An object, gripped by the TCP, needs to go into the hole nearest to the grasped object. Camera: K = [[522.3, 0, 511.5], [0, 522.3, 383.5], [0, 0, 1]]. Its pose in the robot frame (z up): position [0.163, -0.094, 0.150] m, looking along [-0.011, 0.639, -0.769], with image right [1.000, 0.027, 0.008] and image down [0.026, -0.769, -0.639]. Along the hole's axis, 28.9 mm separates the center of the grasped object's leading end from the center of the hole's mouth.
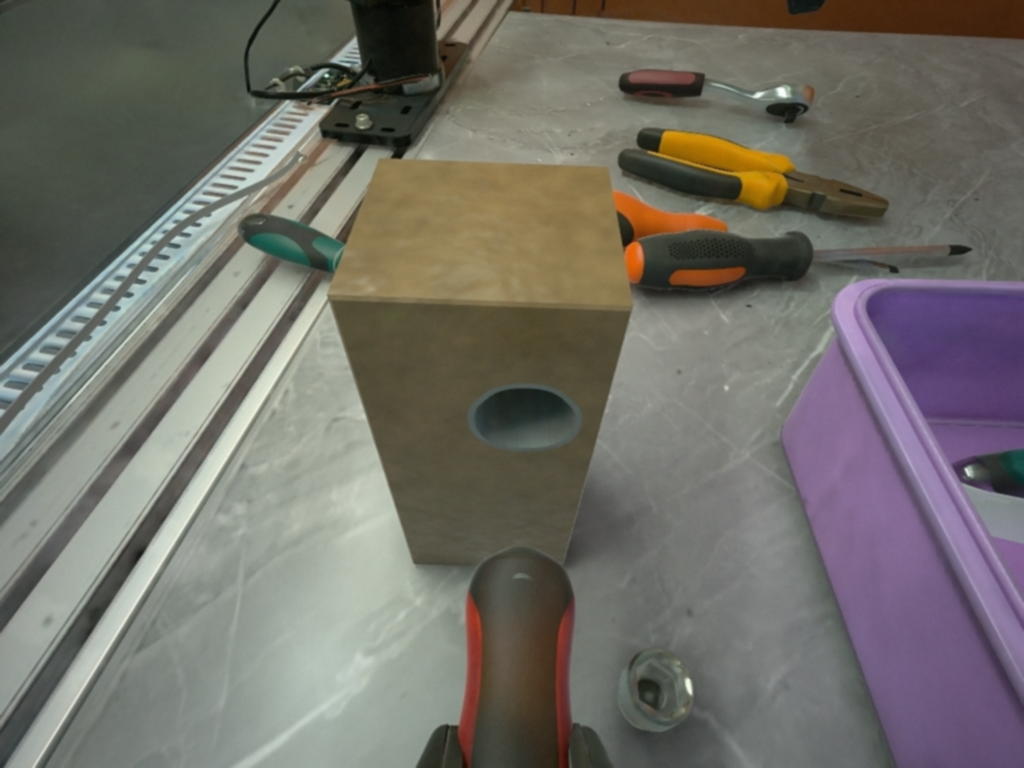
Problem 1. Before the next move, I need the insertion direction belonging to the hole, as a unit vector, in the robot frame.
[0.00, 1.00, 0.00]
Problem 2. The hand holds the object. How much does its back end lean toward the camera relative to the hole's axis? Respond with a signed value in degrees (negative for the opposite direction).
-12
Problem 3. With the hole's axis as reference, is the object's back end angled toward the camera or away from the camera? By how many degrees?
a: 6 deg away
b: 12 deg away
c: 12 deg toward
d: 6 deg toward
b
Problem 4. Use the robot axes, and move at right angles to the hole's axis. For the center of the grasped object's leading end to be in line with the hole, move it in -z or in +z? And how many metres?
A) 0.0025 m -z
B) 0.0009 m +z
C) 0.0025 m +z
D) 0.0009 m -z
C
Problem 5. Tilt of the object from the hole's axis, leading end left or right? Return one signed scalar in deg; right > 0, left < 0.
1
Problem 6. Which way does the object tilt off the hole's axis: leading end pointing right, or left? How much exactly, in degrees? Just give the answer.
1 deg right
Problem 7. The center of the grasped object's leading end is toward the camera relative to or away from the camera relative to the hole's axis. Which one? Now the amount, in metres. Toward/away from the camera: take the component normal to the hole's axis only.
0.0025 m away
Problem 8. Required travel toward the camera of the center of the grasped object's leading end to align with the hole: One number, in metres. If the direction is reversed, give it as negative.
0.0025
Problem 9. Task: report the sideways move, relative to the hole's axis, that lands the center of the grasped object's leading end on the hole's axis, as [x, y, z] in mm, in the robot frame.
[0.1, 0.0, 2.5]
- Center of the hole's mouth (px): (525, 421)
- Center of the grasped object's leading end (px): (522, 550)
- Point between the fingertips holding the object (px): (514, 762)
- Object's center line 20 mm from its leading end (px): (517, 669)
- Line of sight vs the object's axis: 80 deg
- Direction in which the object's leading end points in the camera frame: [0.05, -0.88, 0.47]
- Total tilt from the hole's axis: 12 deg
